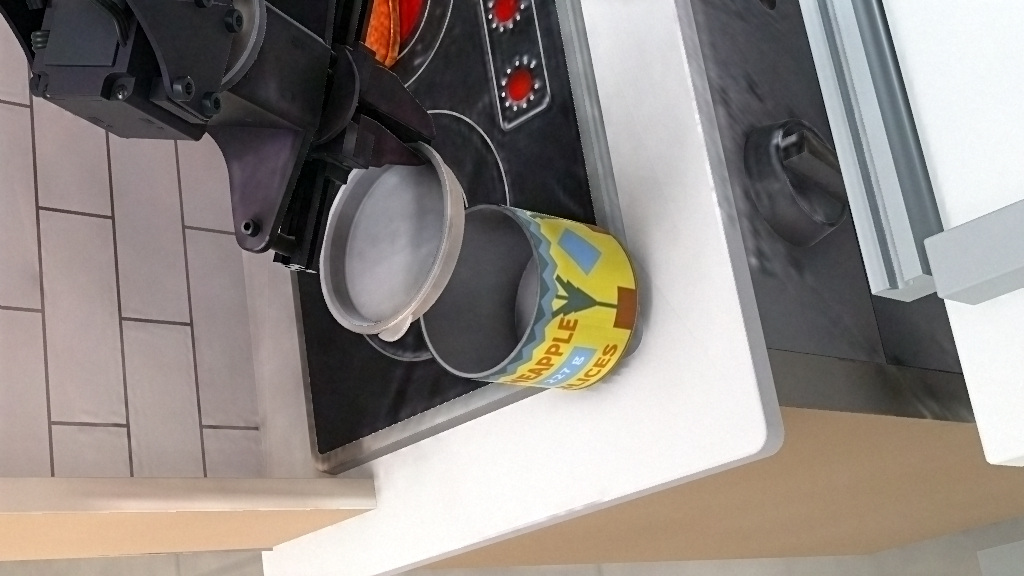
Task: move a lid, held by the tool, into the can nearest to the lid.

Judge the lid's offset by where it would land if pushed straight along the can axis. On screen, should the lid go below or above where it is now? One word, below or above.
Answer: below
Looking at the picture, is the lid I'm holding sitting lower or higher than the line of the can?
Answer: higher
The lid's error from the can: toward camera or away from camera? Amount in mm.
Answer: Toward camera, 14 mm.
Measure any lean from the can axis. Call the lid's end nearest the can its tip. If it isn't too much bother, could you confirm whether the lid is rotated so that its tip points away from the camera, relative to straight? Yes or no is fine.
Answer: No
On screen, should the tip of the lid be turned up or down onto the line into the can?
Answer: up
